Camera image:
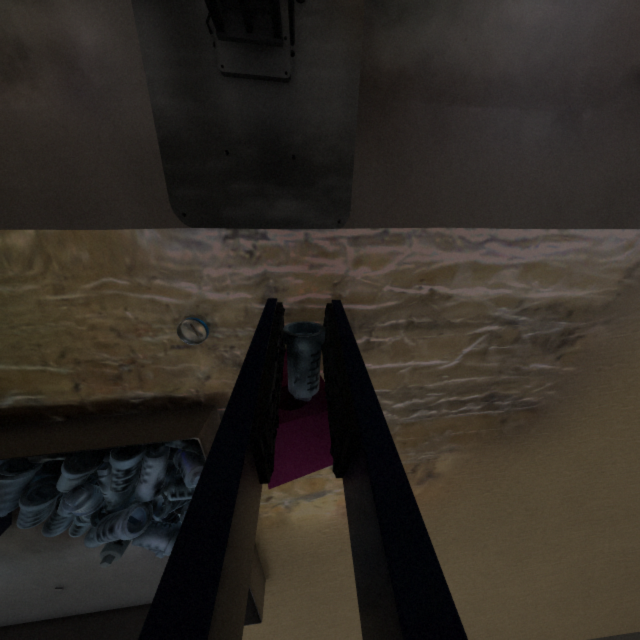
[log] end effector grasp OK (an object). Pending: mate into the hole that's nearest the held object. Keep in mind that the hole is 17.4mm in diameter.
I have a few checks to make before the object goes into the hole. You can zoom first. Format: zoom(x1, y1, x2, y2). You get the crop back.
zoom(230, 290, 370, 430)
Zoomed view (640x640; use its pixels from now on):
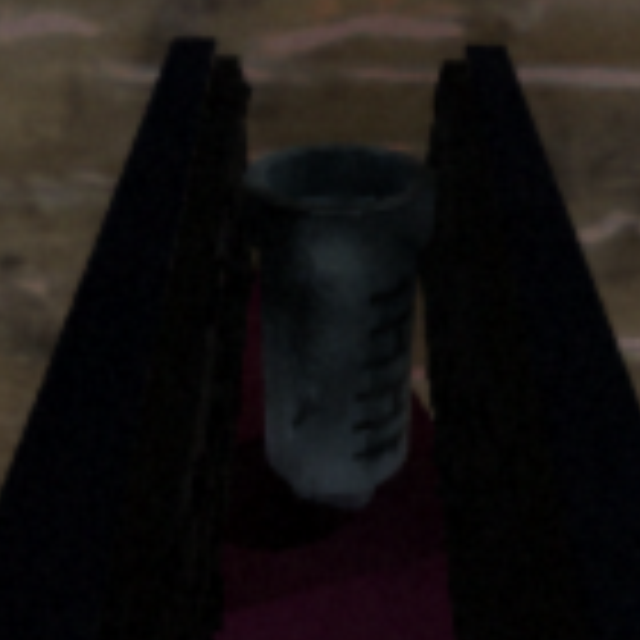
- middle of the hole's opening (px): [281, 486]
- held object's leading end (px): [337, 486]
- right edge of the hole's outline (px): [367, 481]
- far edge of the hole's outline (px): [282, 432]
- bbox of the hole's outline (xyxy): [193, 432, 366, 550]
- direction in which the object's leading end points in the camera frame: [-0.03, 0.94, 0.33]
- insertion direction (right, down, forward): [-0.02, 0.94, 0.33]
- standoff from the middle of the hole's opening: 0.0015 m
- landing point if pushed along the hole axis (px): [337, 498]

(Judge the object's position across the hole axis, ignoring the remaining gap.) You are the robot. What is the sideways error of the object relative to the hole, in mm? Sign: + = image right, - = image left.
+5.6 mm

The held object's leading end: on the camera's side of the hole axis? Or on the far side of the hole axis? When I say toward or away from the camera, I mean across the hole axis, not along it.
camera's side
